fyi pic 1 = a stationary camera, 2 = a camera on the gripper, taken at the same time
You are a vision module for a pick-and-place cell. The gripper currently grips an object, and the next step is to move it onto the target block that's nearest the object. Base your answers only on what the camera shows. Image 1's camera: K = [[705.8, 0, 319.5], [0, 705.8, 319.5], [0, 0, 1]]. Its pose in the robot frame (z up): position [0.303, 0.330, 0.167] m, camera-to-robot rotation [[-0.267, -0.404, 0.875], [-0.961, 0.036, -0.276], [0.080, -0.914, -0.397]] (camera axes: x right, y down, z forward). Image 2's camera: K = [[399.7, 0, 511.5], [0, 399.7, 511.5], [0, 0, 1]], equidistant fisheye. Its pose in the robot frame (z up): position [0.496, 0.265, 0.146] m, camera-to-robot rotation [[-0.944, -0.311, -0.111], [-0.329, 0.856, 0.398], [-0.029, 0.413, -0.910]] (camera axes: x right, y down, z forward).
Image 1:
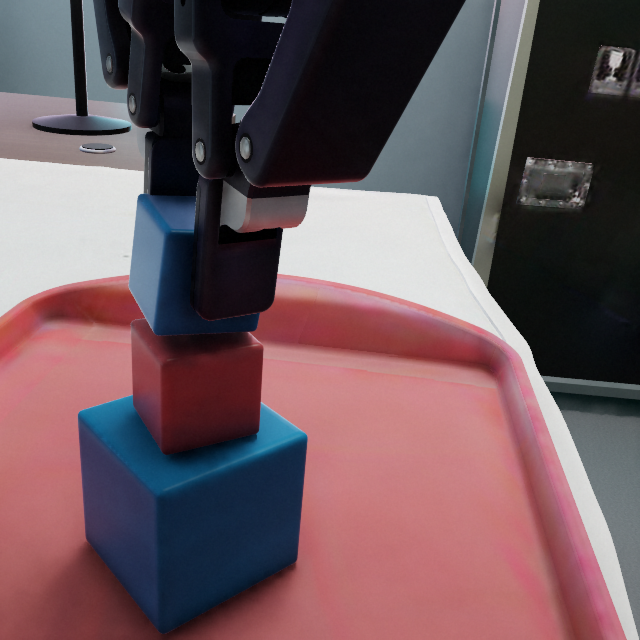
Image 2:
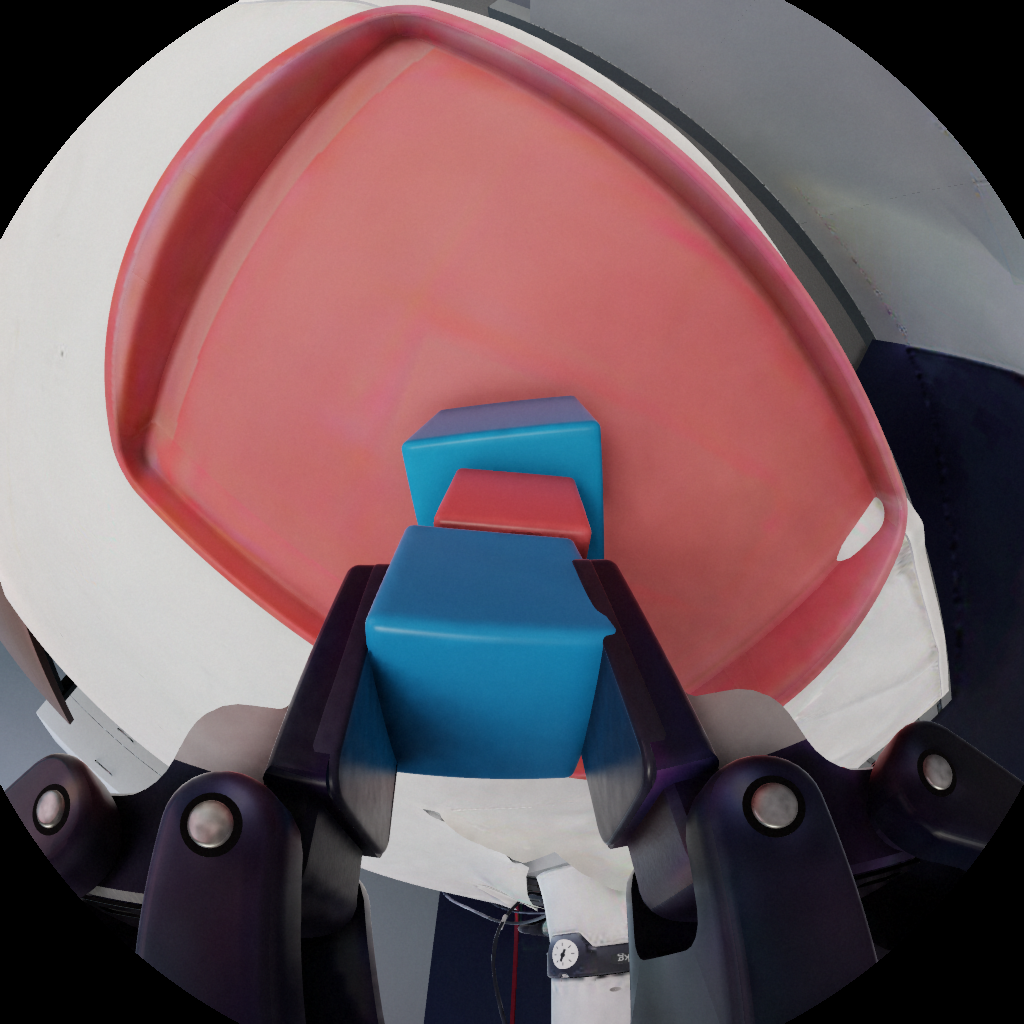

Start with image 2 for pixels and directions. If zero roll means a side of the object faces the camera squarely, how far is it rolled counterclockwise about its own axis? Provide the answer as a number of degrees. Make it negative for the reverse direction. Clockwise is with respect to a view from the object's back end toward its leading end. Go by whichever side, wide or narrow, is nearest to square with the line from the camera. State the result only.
-6
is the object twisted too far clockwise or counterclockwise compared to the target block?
clockwise
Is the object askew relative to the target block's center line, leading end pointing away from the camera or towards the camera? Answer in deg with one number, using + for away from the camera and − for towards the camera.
5
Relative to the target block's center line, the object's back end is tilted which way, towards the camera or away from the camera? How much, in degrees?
towards, 5°
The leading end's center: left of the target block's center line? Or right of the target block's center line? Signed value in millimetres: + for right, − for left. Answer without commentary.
-4
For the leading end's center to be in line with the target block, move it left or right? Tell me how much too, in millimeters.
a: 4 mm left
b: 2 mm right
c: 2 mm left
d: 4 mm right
d
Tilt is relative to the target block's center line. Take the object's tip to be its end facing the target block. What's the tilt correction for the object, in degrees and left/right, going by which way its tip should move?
5° right
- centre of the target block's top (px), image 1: (196, 331)
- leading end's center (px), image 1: (191, 310)
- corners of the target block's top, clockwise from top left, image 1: (129, 318), (223, 305), (265, 344), (162, 362)
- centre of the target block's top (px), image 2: (507, 590)
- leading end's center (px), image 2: (483, 601)
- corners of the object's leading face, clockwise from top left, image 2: (406, 521), (574, 536), (547, 664), (406, 655)
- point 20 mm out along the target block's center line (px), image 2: (502, 664)
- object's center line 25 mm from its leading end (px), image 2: (486, 699)
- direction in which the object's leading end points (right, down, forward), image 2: [-0.07, -0.33, 0.94]
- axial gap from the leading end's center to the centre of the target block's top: 5 mm
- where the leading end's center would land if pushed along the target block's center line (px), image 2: (485, 587)
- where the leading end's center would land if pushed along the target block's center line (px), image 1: (191, 325)
